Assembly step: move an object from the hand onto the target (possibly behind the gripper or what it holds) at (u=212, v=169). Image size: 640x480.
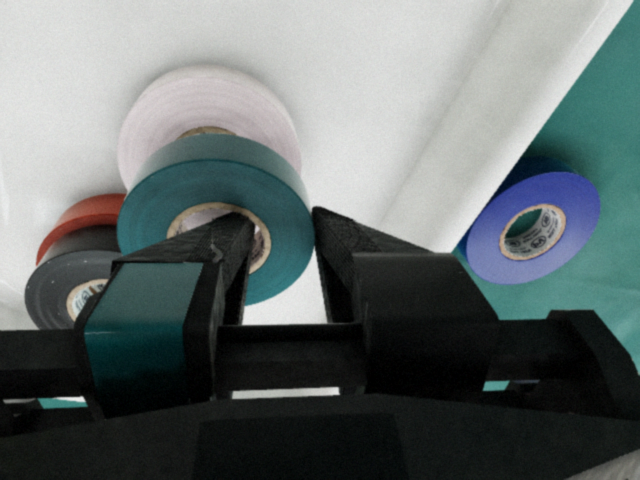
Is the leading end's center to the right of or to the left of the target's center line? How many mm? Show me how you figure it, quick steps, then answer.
Leading end at (223, 214), target at (212, 169)
Gap along the axis ≈ 20.4 mm
Pushed straight on, it lands at (225, 189)
Its miss has a component of 15.4 px to the right
Scale that way ≈ 2.38 px/mm
Offset = 15.4 / 2.38 = 6.5 mm
=> 6.5 mm right

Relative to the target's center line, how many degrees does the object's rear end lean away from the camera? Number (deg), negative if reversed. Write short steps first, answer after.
Leading end at (223, 214)
10 mm back along its center line: (221, 229)
If it were straight, that would be at (221, 228)
The difference has a component of 1.4 px further from the camera
At about 2.16 px/mm, that's 1.4 / 2.16 = 0.6 mm
Its rear end leans asin(0.6 / 10) = 3° that way, so its leading end points nearer to the camera
=> 3

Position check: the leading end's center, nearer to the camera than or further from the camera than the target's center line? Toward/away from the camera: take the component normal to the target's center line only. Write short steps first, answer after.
Leading end at (223, 214), target at (212, 169)
Gap along the axis ≈ 20.4 mm
Pushed straight on, it lands at (225, 189)
Its miss has a component of 18.2 px further from the camera
Scale that way ≈ 2.05 px/mm
Offset = 18.2 / 2.05 = 8.9 mm
=> Further
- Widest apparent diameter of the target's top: 187 px
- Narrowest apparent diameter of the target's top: 160 px
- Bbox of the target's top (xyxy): [116, 76, 301, 241]
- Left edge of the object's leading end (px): (129, 201)
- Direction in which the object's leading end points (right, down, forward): [-0.12, -0.63, 0.76]
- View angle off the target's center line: 27°
